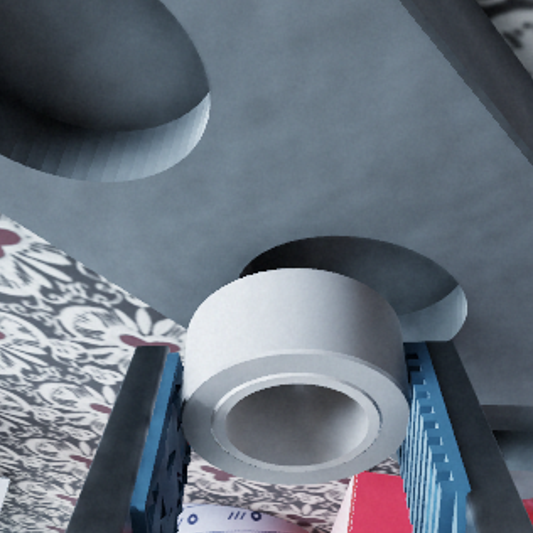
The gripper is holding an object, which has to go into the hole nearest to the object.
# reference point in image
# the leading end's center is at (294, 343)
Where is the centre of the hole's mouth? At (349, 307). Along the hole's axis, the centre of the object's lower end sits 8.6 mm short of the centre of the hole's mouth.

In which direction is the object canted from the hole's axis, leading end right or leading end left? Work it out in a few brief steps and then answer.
Leading end at (294, 343)
10 mm back along its center line: (295, 386)
If it were straight, that would be at (288, 391)
The difference has a component of 7.2 px right
At about 5.63 px/mm, that's 7.2 / 5.63 = 1.3 mm
Its rear end leans asin(1.3 / 10) = 7° that way, so its leading end points left
Answer: left

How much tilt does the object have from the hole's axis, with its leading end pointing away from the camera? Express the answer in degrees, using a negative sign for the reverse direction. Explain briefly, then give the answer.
If it were straight, the object would be seen about 60° from end-on
It's seen about 49° from end-on
Its rear end leans 60 - 49 = 11° towards the camera, so its leading end points away from the camera
Answer: 11

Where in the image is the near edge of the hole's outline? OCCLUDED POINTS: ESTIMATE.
(361, 237)

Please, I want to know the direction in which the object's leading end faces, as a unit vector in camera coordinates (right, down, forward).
[-0.02, -0.74, 0.67]

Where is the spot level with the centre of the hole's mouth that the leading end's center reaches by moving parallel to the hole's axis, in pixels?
(300, 304)

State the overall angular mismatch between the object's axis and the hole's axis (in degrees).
13
